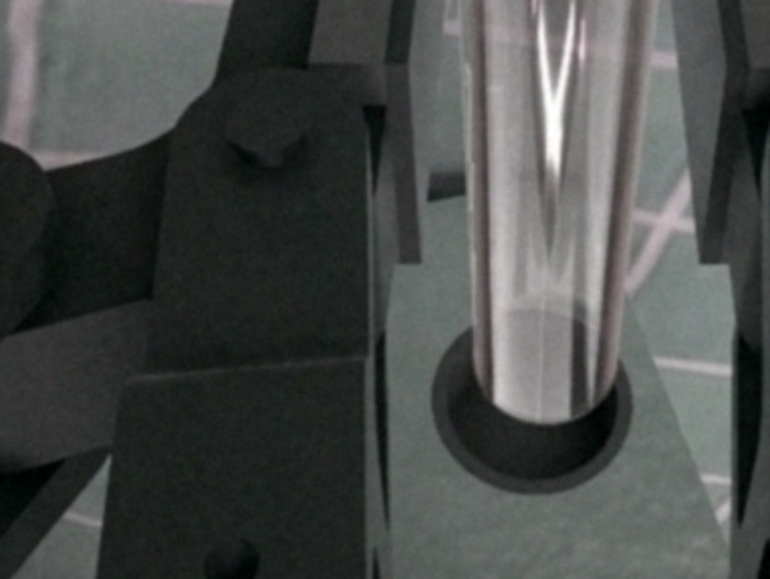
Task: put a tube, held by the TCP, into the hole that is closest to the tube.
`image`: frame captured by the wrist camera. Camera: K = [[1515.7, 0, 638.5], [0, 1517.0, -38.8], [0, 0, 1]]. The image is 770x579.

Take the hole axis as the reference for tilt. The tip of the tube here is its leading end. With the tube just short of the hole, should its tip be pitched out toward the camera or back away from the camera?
Out toward the camera

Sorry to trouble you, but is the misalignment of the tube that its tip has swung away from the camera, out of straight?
Yes

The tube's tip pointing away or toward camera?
away

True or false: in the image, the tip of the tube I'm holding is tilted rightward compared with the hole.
True

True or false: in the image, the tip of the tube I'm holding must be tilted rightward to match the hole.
False

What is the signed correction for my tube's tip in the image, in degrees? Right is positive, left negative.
-4.7°

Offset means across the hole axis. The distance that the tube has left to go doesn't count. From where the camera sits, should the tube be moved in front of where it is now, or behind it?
in front

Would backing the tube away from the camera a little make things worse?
Yes
